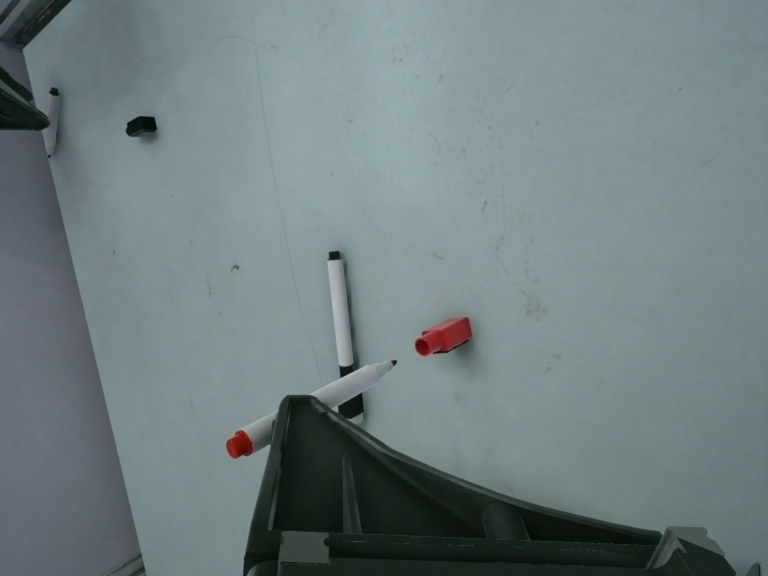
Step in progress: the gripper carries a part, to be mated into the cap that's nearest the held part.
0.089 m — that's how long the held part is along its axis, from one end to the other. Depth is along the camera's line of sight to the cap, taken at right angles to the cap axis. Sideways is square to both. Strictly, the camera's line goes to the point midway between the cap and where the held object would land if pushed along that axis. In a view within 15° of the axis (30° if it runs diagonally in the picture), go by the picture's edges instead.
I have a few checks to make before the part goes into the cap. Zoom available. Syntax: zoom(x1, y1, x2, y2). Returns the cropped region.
zoom(350, 300, 450, 400)
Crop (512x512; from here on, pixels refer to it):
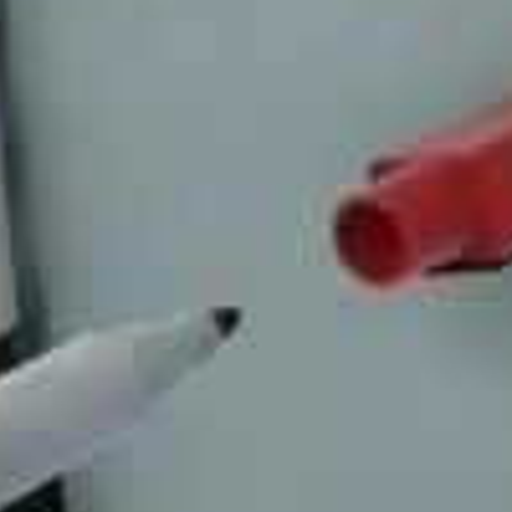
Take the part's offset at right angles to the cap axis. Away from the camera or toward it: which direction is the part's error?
Away from the camera.
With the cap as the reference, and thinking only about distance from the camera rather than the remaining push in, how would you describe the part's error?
Further from the camera than the target
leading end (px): (236, 314)
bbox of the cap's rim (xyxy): [337, 202, 404, 280]
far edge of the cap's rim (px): (343, 256)
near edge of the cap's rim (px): (398, 227)
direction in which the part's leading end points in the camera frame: [0.63, -0.22, 0.75]
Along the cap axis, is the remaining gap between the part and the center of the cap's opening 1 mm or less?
no
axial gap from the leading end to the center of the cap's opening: 9.9 mm
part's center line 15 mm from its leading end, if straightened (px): (128, 371)
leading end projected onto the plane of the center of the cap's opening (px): (302, 280)
